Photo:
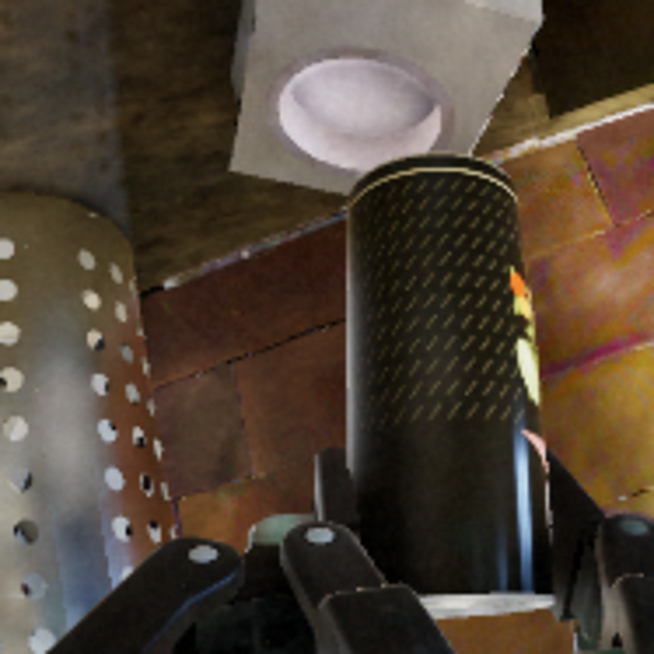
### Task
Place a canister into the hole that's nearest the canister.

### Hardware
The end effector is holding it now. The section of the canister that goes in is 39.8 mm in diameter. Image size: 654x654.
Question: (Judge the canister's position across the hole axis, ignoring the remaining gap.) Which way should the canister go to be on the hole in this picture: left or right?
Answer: left
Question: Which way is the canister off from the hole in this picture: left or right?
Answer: right
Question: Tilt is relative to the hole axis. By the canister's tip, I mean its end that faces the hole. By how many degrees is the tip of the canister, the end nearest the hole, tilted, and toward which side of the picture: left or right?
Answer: 7° to the left
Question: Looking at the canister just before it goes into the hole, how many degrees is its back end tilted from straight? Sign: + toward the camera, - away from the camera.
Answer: -4°
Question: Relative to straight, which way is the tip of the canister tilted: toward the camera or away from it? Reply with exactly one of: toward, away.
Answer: toward
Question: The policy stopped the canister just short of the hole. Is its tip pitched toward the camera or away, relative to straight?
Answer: Its tip is pitched toward the camera.
